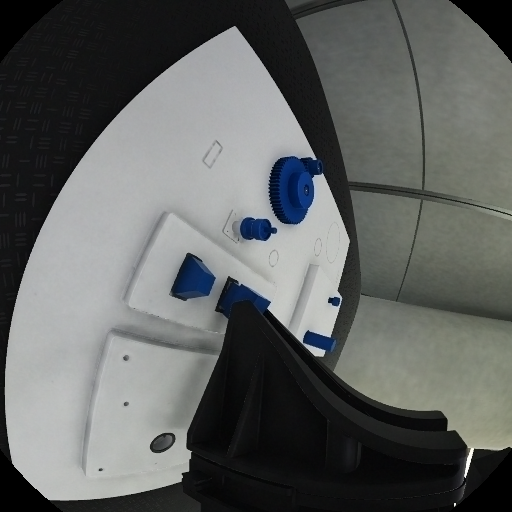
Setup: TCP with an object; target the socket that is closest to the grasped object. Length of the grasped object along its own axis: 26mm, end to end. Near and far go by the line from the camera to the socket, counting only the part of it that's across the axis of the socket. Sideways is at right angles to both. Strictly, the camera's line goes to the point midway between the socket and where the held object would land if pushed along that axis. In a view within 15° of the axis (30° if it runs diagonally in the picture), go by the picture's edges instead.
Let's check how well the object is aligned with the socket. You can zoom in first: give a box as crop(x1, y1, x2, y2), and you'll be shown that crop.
crop(170, 240, 270, 340)
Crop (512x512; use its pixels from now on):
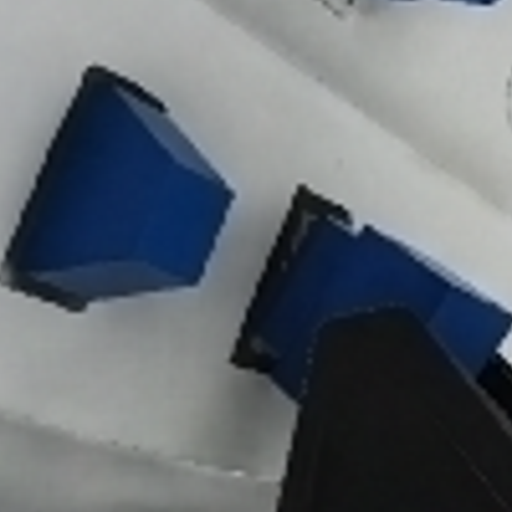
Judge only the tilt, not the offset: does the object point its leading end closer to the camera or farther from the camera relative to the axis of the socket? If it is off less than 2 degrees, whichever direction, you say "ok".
farther
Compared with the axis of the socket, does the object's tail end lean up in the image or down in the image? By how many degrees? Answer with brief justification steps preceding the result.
Leading end at (305, 279)
10 mm back along its center line: (350, 316)
If it were straight, that would be at (366, 299)
The difference has a component of 20.4 px down in the image
At about 8.5 px/mm, that's 20.4 / 8.5 = 2.4 mm
Its tail end leans asin(2.4 / 10) = 14° that way, so its leading end points up in the image
Answer: 14 degrees down
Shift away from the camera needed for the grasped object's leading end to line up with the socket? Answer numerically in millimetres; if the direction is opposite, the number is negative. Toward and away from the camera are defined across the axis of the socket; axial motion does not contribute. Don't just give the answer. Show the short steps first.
Leading end at (305, 279), socket at (302, 289)
Gap along the axis ≈ 2.8 mm
Pushed straight in, it lands at (290, 273)
Its miss has a component of 16.5 px closer to the camera
Scale that way ≈ 5.34 px/mm
Offset = 16.5 / 5.34 = 3.1 mm
Answer: +3.1
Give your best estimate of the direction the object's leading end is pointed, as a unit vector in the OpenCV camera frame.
[-0.61, -0.30, 0.73]
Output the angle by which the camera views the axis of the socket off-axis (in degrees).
48
